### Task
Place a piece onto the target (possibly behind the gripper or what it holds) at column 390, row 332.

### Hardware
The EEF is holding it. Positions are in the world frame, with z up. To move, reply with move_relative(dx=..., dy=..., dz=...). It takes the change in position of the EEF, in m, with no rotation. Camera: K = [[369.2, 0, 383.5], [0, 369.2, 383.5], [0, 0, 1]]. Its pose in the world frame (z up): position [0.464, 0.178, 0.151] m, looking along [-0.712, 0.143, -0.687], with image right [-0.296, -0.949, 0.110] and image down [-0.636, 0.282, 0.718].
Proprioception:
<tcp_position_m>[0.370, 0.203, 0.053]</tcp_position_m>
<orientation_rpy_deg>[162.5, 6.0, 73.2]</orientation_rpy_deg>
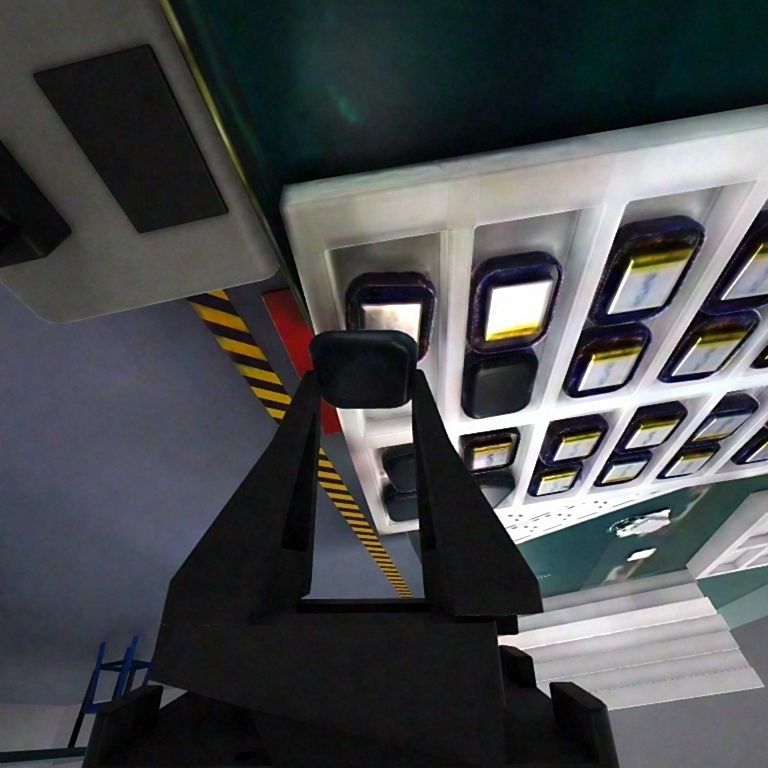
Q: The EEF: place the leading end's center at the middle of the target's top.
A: move_relative(dx=-0.006, dy=-0.012, dz=-0.026)
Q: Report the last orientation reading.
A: [162.5, 6.0, 73.2]
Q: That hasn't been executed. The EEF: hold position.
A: move_relative(dx=0.000, dy=0.000, dz=0.000)
